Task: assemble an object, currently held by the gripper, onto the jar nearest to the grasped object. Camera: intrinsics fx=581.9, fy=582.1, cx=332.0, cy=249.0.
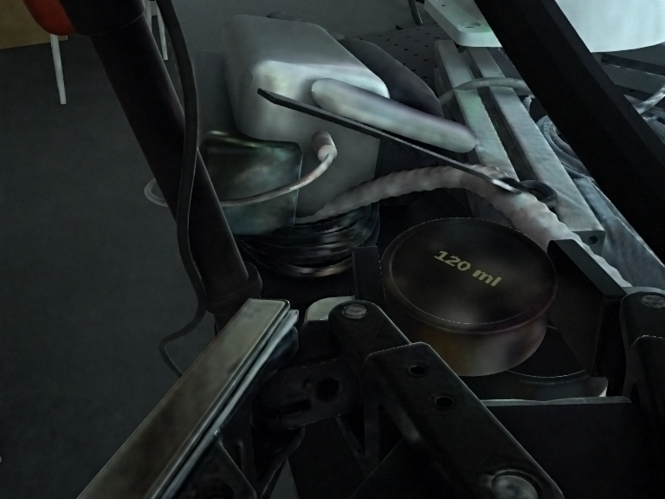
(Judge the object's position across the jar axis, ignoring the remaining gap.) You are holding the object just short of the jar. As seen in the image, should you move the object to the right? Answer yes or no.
Yes
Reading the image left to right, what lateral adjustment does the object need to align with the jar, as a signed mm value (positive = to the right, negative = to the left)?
+20 mm
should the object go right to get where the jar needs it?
yes
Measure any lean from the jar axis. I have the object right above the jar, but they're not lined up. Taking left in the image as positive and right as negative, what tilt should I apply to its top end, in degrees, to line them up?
4°
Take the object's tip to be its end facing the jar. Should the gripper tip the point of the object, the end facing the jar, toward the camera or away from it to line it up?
Toward the camera
